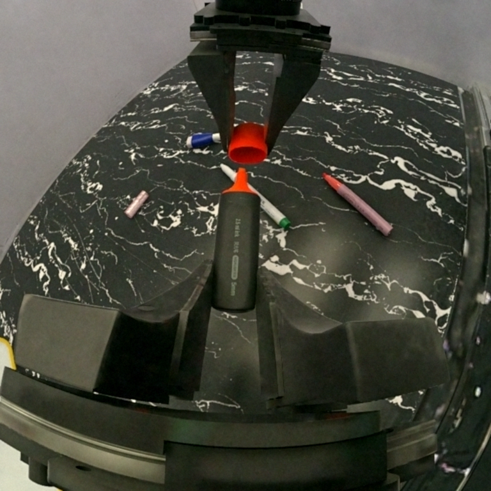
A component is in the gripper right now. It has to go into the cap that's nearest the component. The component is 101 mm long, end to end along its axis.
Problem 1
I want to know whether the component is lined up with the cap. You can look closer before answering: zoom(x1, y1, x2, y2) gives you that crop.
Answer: zoom(190, 130, 290, 230)
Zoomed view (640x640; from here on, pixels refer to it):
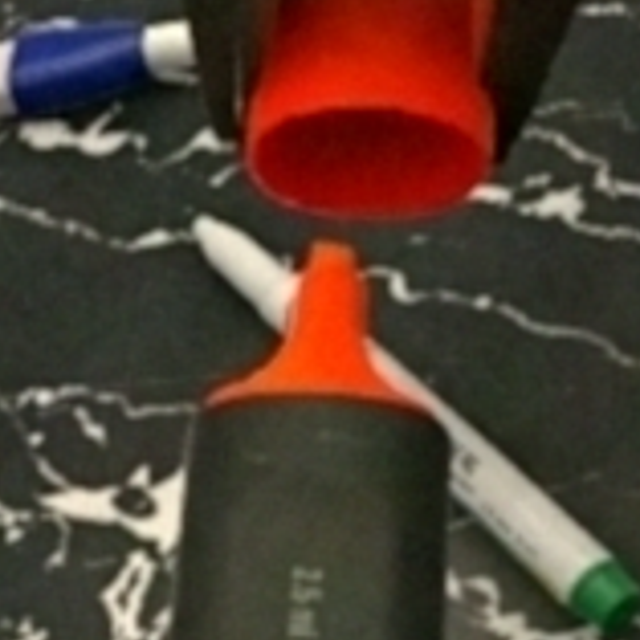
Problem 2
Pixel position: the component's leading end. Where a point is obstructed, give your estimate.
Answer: x=333, y=243
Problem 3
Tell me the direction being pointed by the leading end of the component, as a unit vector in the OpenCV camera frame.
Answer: [0.05, -0.91, 0.42]
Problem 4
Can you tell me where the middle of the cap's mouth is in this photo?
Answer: x=368, y=162
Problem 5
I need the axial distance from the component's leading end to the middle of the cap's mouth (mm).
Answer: 3 mm
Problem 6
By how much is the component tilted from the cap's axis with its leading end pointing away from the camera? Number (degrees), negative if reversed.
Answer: -5
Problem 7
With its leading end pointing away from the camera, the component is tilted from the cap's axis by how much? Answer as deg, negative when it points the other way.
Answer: -5
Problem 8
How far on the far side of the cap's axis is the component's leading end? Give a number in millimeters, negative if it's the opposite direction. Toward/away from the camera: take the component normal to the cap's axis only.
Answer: 10
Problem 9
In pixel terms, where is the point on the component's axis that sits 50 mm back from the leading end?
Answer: x=306, y=629
